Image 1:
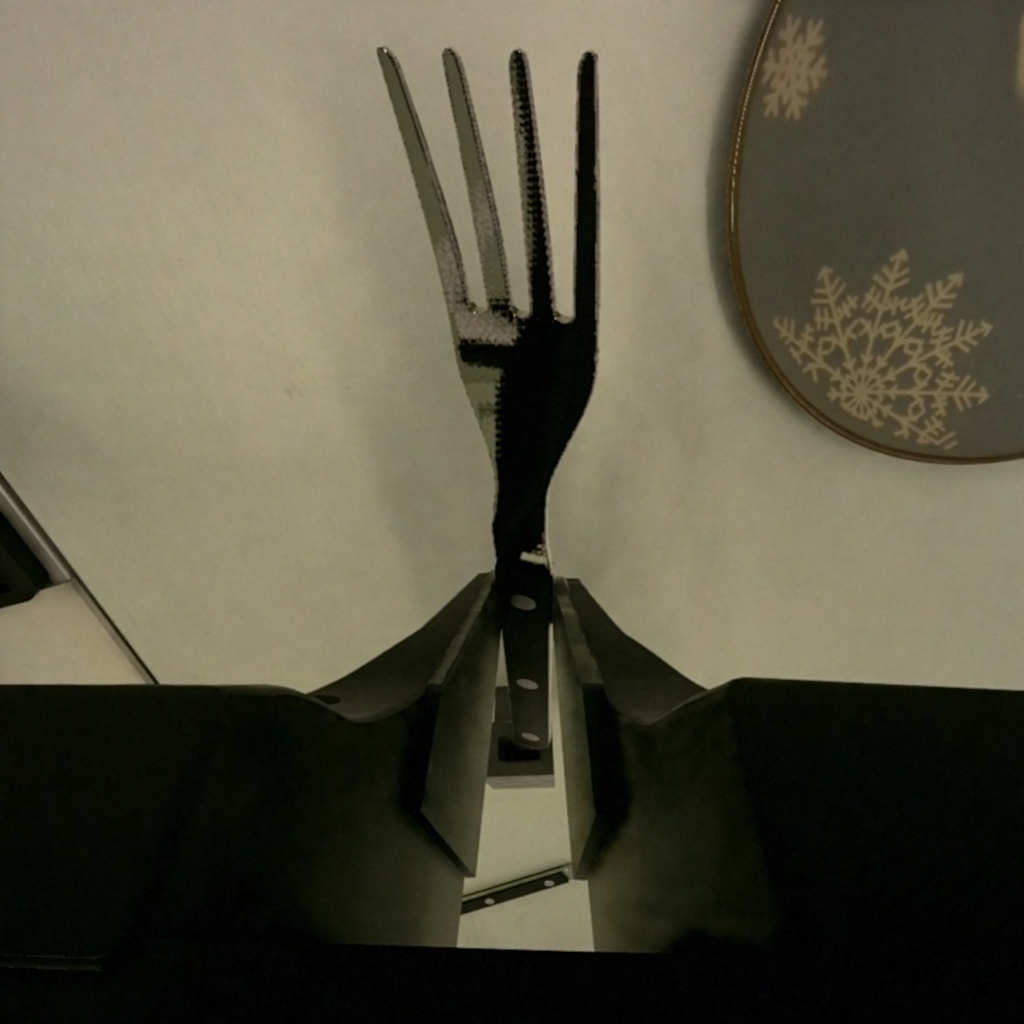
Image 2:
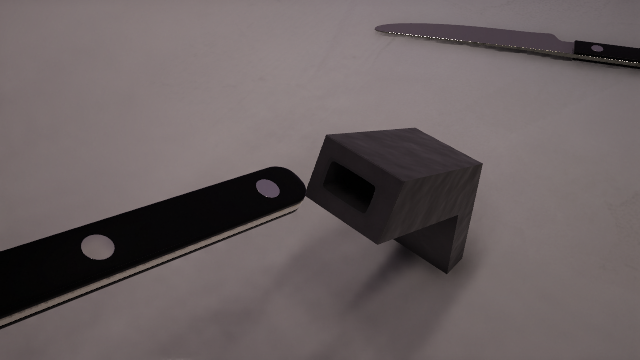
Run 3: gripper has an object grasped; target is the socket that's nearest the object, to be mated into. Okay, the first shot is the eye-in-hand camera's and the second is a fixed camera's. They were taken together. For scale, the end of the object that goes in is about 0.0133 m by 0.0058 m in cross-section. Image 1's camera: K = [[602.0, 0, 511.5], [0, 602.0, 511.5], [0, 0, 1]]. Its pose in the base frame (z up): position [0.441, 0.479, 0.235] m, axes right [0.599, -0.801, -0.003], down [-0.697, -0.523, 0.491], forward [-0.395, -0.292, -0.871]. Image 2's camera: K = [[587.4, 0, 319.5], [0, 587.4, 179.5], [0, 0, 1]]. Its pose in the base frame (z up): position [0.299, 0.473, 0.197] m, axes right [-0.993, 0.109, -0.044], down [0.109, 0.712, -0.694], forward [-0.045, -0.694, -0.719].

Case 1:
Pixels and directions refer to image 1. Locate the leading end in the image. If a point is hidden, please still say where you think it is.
[532, 740]
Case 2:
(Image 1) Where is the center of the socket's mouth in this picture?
[518, 748]
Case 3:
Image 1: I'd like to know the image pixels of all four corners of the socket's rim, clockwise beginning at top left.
[497, 736], [539, 734], [540, 760], [497, 761]
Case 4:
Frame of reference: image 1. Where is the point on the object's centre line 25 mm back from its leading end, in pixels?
[531, 716]
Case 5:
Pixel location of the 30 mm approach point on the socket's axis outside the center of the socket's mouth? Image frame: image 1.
[514, 735]
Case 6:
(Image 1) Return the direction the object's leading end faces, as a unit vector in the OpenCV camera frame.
[0.04, 0.63, 0.78]
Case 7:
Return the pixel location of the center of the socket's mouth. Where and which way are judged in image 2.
[348, 186]
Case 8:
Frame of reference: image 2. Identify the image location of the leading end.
[297, 184]
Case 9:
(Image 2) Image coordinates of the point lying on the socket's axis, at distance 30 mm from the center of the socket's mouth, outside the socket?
[280, 201]
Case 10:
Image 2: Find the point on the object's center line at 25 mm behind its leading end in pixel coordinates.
[225, 209]
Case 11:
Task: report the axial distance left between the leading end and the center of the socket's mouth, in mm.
16.1
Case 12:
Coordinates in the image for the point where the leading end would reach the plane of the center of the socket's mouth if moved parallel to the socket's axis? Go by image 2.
[332, 177]
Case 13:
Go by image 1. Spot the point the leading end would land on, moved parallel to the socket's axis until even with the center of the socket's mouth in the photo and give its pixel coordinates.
[534, 746]
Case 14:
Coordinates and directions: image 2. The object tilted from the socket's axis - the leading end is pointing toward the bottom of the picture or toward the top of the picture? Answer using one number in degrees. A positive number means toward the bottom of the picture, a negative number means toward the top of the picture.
-7
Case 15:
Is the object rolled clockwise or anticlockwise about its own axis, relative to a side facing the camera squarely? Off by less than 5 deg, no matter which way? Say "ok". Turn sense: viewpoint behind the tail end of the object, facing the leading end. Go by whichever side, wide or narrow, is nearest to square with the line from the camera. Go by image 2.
Anticlockwise
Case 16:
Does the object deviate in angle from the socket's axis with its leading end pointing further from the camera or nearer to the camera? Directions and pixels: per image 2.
Nearer
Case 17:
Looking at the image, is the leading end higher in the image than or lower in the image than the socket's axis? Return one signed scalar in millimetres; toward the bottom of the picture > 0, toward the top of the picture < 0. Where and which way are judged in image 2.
-3.5
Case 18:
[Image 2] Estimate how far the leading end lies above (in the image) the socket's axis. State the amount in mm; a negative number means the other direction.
3.5
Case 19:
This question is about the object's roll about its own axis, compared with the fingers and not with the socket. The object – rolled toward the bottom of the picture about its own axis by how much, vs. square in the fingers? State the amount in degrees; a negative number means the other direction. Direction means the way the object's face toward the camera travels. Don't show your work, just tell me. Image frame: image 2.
13
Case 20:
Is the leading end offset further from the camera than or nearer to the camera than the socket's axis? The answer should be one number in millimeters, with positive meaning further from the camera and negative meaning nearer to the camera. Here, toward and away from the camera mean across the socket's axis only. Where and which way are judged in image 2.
5.0
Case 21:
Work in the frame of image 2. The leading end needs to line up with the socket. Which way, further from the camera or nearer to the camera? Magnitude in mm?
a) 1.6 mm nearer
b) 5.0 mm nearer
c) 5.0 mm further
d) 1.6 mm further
b
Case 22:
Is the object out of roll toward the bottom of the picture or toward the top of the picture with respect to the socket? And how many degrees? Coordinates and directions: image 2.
15 deg down
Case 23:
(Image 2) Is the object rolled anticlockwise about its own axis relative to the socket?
No
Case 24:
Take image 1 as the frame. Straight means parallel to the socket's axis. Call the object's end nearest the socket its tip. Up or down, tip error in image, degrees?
Down 10°
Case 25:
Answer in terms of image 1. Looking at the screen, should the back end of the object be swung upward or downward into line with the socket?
downward
